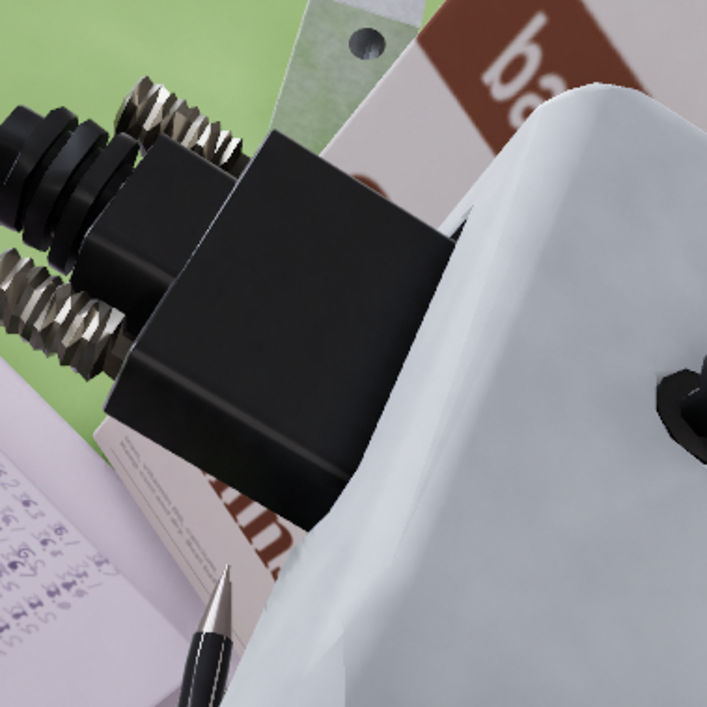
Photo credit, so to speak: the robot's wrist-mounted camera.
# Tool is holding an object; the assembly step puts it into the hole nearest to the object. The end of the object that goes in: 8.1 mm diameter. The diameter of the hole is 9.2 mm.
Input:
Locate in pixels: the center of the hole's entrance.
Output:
(367, 44)

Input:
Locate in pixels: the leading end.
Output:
(228, 564)

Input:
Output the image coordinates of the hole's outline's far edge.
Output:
(363, 59)

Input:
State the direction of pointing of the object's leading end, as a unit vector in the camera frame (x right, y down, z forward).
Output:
[0.21, -0.87, 0.45]

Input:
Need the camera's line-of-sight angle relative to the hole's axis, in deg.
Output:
38.3

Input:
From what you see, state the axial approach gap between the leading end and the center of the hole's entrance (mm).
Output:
146

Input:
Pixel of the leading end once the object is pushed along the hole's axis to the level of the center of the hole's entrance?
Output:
(359, 49)

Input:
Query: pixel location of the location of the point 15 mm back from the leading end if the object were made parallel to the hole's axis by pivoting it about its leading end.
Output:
(209, 635)

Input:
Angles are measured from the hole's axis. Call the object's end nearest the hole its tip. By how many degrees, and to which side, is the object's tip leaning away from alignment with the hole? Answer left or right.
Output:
2.5 degrees, left

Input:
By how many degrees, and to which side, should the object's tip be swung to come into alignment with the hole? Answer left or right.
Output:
2.5 degrees, right

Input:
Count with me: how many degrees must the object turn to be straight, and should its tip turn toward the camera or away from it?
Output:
3.4 degrees, toward the camera.

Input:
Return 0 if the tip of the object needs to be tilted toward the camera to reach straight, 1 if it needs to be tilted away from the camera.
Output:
0

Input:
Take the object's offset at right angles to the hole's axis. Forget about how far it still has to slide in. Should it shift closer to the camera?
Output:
Yes
